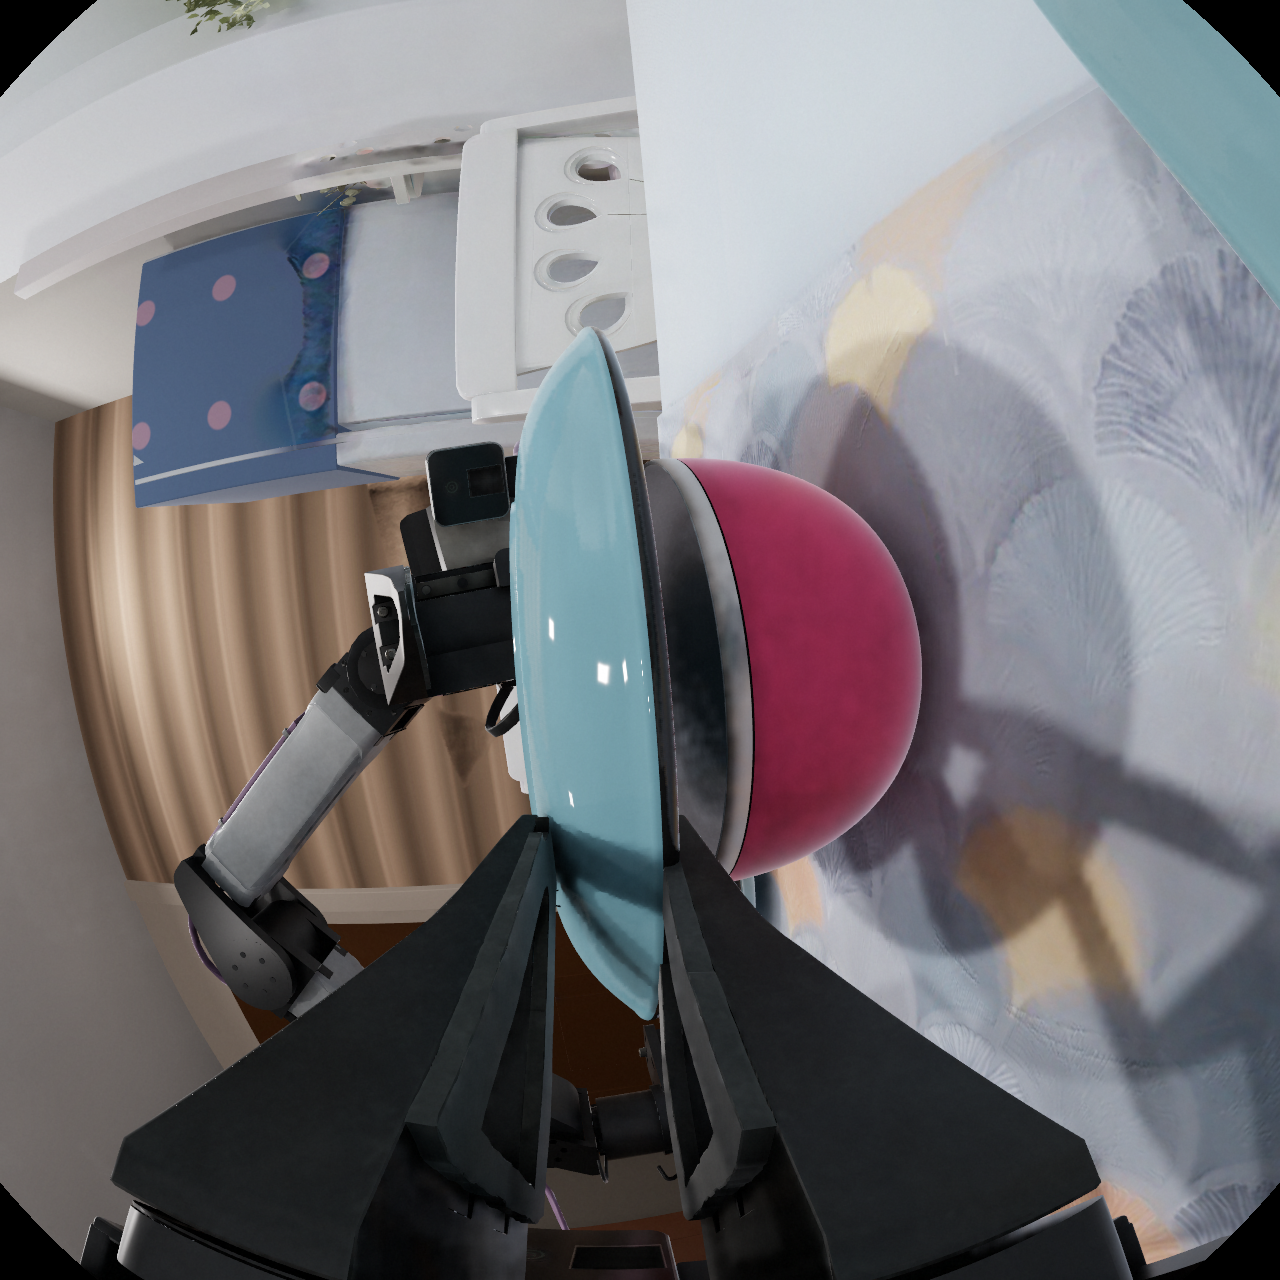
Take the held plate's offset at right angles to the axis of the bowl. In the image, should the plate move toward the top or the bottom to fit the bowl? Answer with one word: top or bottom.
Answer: bottom

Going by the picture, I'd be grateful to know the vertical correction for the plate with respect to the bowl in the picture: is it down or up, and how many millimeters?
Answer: Down, 1.7 mm

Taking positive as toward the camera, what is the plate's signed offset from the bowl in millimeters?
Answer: +5.6 mm

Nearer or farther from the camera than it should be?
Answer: nearer
